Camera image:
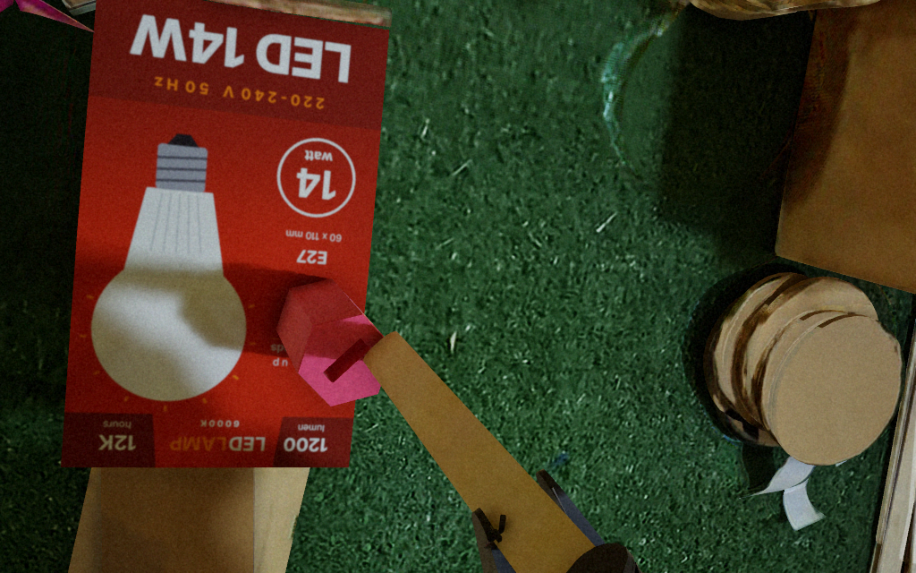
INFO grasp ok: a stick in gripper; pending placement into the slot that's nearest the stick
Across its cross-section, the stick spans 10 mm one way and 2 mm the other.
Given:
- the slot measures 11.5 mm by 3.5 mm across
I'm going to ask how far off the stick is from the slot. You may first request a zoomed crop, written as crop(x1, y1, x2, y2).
crop(260, 230, 430, 400)
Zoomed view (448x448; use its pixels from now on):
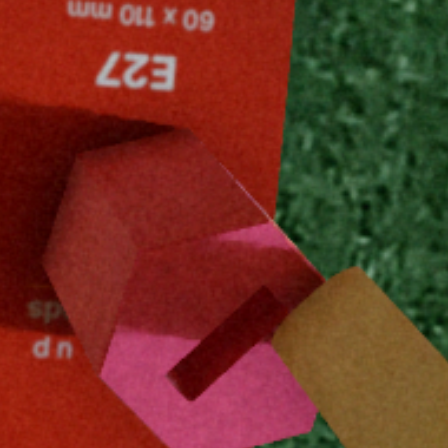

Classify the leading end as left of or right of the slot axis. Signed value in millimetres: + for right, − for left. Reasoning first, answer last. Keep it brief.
Leading end at (315, 304), slot at (227, 344)
Gap along the axis ≈ 0.7 mm
Pushed straight in, it lands at (313, 302)
Its miss has a component of 87.3 px right
Scale that way ≈ 11.49 px/mm
Offset = 87.3 / 11.49 = 7.6 mm
Answer: 7.6

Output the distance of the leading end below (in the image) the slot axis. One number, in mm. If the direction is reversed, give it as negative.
-3.0

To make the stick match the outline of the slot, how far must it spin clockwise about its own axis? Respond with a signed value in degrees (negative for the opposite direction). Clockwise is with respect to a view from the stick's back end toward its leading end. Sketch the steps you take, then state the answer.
Across its leading end, its midline runs from (277, 338) to (353, 271)
Matched to the slot, that would run from (277, 339) to (352, 270)
So it's rolled about 1° clockwise
Answer: -1

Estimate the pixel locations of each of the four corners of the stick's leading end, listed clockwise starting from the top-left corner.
(269, 330), (346, 263), (360, 279), (284, 346)

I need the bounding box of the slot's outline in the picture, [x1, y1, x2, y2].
[163, 284, 290, 404]

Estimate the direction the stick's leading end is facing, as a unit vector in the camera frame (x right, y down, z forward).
[-0.30, -0.22, 0.93]

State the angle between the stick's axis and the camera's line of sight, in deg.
21

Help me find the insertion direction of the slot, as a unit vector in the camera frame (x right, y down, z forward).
[-0.29, -0.20, 0.93]

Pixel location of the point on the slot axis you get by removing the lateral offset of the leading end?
(228, 346)

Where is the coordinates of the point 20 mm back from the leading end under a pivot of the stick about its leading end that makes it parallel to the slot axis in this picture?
(371, 371)
